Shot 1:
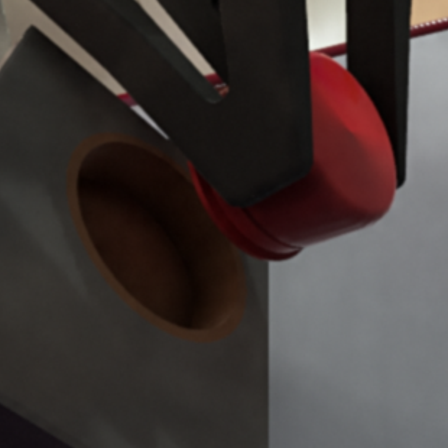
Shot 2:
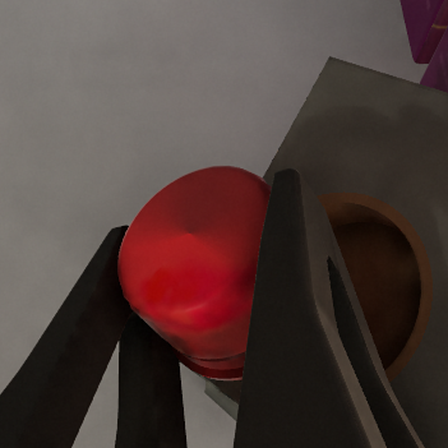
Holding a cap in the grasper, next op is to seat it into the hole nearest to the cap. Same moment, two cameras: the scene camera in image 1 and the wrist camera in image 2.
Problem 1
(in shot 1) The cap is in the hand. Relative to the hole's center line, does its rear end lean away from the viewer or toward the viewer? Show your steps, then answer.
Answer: If it were straight, the cap would be seen about 66° from end-on
It's seen about 56° from end-on
Its rear end leans 66 - 56 = 10° toward the viewer, so its leading end points away from the viewer
=> toward
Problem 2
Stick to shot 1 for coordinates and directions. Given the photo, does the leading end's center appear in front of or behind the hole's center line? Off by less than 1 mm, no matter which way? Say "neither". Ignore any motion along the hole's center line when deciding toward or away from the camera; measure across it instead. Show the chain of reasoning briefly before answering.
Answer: Shot 1: leading end at [249, 173], hole at [163, 230]
Shot 2: leading end at [248, 296], hole at [325, 295]
Let g be the gap along the axis, d the offset away from shot 1's camera, and s the offset downward in shot 1
s ≈ 1.1 mm
In shot 1 it looks 18.2 mm out along the axis: 0.84 g + 0.54 d = 18.2
In shot 2 it looks 6.8 mm across the axis (down is positive): 0.89 d - 0.45 s = 6.8
Solving: g = 16.4 mm, d = 8.2 mm
=> behind
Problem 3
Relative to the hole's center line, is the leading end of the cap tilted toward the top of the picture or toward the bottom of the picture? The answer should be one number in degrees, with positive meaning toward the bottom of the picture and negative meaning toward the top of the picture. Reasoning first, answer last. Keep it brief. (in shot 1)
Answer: Leading end at [249, 173]
20 mm back along its center line: [345, 130]
If it were straight, that would be at [339, 106]
The difference has a component of 22.4 px toward the bottom of the picture
At about 6.24 px/mm, that's 22.4 / 6.24 = 3.6 mm
Its rear end leans asin(3.6 / 20) = 10° that way, so its leading end points toward the top of the picture
=> -10
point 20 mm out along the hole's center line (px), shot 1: [245, 168]
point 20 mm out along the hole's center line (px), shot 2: [275, 268]
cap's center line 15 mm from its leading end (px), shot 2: [208, 253]
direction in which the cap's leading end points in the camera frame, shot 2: [0.42, 0.55, 0.72]
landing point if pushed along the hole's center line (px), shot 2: [291, 316]
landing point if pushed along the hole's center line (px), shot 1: [185, 221]
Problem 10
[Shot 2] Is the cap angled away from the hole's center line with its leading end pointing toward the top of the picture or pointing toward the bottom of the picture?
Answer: down
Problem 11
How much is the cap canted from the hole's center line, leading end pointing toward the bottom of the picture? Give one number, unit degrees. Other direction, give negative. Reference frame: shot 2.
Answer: 14
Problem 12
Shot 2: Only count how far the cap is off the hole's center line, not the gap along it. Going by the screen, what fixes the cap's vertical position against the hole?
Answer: Bring it higher
